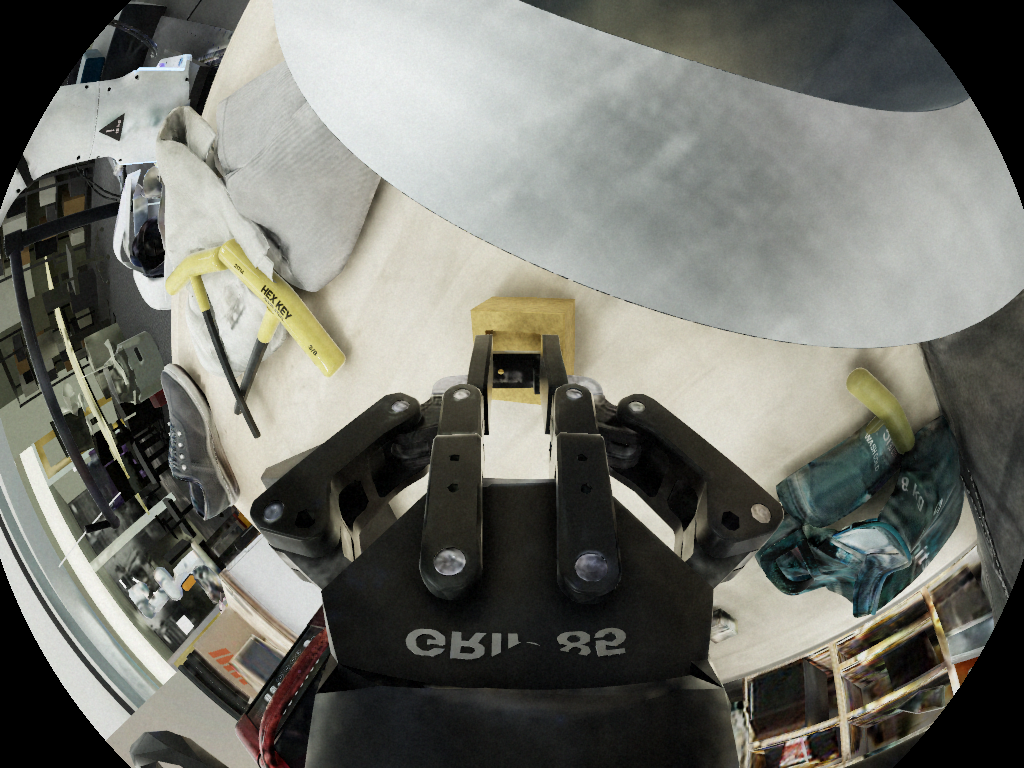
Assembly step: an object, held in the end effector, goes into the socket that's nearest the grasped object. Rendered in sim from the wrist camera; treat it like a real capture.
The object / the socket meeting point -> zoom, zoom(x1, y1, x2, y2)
zoom(440, 270, 600, 430)
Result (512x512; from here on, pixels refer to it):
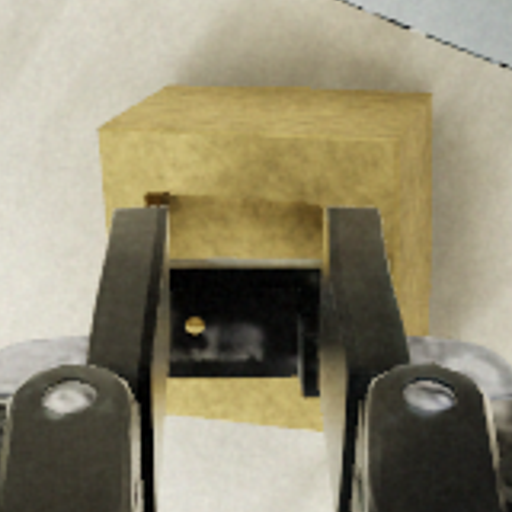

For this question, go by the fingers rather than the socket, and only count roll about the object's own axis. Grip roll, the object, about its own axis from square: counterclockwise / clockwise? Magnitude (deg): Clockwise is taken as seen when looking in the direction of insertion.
Counterclockwise, 2 deg

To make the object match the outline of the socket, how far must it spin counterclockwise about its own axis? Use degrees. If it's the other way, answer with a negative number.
2

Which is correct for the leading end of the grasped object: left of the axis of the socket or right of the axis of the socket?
Right

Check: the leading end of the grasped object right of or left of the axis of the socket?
Right

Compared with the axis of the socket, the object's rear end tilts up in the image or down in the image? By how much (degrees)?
Up, 3 deg

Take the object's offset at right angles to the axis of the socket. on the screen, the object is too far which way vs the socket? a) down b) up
a

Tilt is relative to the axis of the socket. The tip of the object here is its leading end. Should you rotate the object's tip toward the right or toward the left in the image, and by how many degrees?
Toward the right, 19°

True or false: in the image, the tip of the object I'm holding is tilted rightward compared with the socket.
False
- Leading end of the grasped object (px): (242, 316)
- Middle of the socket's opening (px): (235, 265)
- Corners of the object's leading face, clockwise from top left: (154, 258), (328, 255), (326, 373), (159, 376)
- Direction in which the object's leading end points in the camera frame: [-0.01, -0.40, 0.92]
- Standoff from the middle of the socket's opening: 12 mm
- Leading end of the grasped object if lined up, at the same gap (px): (206, 297)
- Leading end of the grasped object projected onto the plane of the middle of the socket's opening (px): (268, 283)
